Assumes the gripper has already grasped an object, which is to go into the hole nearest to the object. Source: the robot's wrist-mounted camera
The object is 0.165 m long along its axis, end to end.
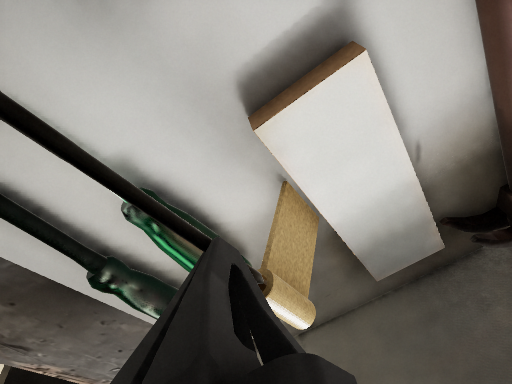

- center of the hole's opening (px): (259, 284)
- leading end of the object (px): (262, 282)
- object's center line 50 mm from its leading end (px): (186, 231)
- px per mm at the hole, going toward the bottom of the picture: 2.0
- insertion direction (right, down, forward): [0.57, 0.57, 0.59]
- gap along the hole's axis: 1 mm
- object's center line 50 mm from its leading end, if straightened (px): (192, 233)
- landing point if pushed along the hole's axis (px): (264, 283)
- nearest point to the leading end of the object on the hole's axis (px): (257, 283)
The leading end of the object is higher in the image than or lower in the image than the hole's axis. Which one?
higher
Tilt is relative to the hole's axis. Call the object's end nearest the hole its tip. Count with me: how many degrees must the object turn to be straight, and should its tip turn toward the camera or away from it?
6 degrees, away from the camera.
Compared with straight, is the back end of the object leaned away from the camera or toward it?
Away from the camera
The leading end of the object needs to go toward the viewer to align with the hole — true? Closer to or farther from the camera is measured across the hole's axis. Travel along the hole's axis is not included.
no
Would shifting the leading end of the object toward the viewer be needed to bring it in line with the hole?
no
